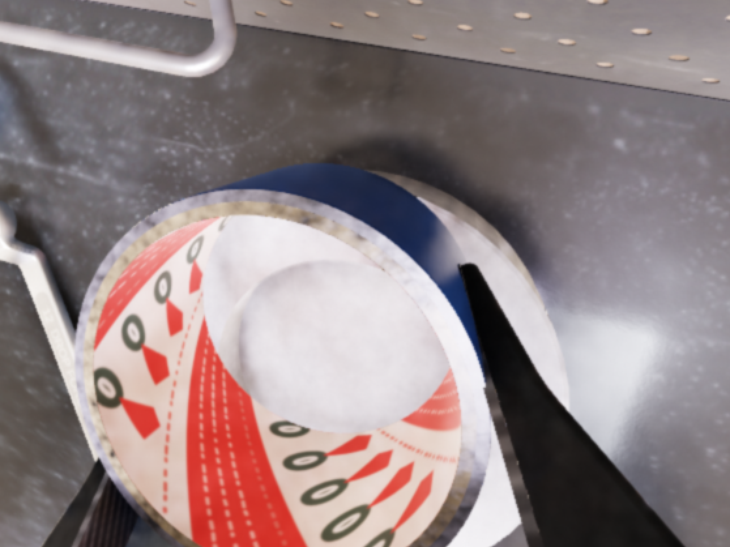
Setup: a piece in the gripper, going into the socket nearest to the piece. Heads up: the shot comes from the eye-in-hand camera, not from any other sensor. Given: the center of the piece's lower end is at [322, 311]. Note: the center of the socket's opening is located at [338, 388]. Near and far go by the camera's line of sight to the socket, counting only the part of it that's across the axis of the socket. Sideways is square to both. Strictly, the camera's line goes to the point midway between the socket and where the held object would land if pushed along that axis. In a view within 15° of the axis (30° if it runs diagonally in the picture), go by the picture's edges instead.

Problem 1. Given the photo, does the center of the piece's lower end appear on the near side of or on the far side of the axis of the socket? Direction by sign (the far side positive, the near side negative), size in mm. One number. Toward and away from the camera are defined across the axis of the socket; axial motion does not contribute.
-27.2

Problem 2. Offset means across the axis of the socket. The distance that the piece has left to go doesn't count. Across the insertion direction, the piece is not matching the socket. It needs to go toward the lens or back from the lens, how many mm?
Back from the lens, 27.2 mm.

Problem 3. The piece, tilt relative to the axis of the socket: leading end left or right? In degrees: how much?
left, 0.3°

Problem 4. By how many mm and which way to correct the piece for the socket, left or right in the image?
14.8 mm right

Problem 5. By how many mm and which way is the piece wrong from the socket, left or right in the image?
14.8 mm left

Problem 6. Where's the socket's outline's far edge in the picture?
[285, 483]

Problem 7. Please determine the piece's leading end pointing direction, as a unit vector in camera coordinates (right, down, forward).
[0.27, -0.17, 0.95]

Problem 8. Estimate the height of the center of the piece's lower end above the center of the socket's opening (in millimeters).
13.8 mm

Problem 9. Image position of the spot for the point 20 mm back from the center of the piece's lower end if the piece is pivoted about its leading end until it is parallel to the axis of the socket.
[301, 342]

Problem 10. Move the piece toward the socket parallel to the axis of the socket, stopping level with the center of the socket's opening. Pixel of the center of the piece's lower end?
[334, 294]
